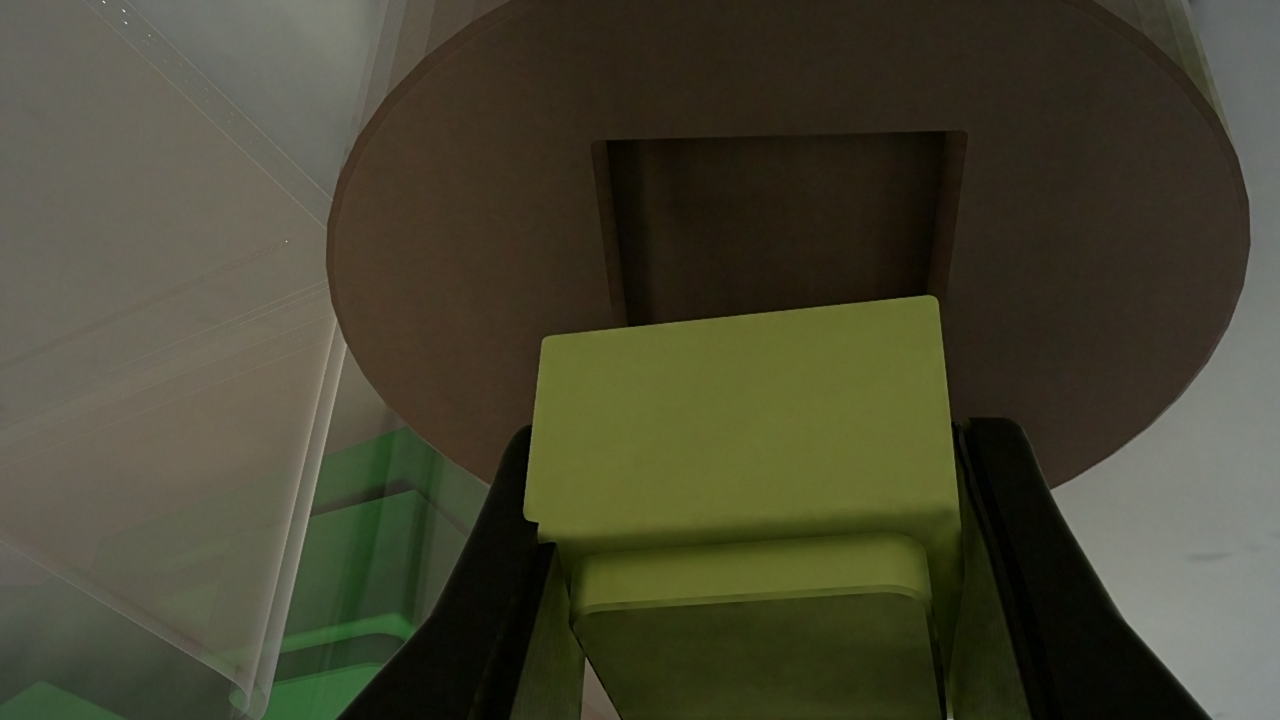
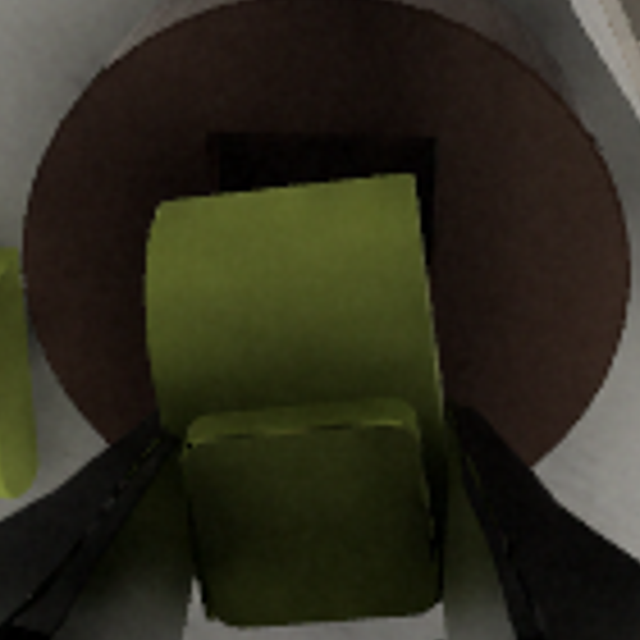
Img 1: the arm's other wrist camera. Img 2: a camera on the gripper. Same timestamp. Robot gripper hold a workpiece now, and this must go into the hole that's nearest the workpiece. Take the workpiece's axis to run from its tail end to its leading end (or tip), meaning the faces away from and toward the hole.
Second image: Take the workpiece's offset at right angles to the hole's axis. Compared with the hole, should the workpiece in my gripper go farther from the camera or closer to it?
It should go farther from the camera.
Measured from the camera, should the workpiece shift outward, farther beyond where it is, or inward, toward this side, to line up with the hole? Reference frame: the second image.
Outward
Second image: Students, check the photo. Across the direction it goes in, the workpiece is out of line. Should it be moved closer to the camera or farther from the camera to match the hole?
Farther
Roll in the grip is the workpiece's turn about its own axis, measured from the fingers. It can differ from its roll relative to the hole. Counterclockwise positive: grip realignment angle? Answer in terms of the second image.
-8°
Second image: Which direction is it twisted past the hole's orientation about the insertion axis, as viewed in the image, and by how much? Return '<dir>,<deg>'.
counterclockwise,9
